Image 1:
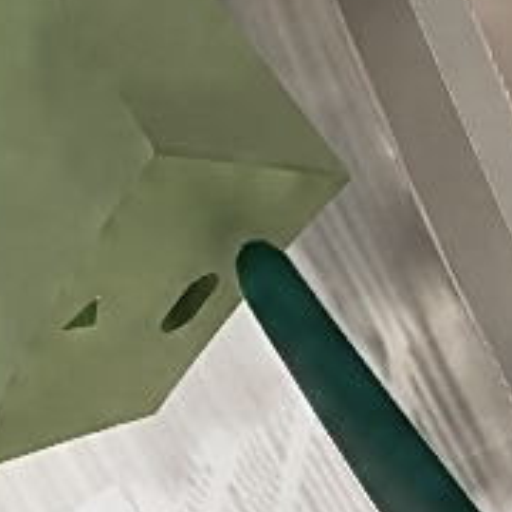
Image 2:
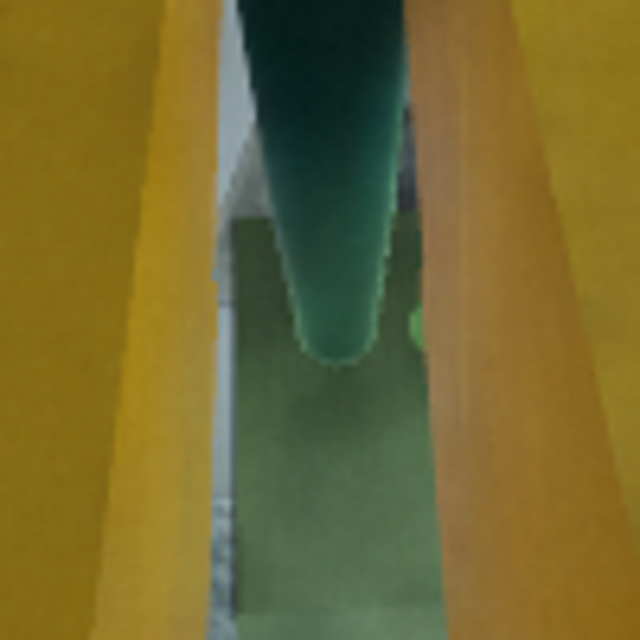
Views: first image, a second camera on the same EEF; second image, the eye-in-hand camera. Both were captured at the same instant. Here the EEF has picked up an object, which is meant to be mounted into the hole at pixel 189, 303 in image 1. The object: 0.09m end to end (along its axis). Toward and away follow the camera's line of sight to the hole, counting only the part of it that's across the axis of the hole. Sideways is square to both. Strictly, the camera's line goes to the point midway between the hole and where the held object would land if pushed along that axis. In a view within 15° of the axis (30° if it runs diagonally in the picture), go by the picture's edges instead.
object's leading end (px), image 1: (247, 248)
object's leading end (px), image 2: (337, 345)

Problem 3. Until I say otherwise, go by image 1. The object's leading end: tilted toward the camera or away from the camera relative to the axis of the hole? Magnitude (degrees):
away, 4 degrees

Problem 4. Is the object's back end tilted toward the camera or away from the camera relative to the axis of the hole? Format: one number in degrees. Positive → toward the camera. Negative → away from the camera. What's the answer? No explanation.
4
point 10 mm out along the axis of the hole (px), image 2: (468, 270)
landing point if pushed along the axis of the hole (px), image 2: (338, 356)
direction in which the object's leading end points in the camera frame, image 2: [-0.05, 0.50, 0.87]

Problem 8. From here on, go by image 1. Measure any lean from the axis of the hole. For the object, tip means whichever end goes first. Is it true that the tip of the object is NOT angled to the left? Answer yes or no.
yes

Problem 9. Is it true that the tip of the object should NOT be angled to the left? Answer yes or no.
no
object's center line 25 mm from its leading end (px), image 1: (399, 471)
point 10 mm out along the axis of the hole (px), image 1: (245, 381)
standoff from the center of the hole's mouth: 2 mm
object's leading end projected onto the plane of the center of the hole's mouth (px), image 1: (235, 231)

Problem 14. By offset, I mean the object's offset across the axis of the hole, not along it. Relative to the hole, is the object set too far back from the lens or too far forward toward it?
Too far forward toward the lens, 6 mm.
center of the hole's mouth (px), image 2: (464, 324)

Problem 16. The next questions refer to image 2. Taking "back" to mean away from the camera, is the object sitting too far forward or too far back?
too far forward

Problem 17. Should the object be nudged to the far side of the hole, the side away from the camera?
Yes

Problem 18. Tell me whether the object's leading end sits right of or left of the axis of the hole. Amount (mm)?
left, 9 mm

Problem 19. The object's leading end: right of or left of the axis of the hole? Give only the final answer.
left
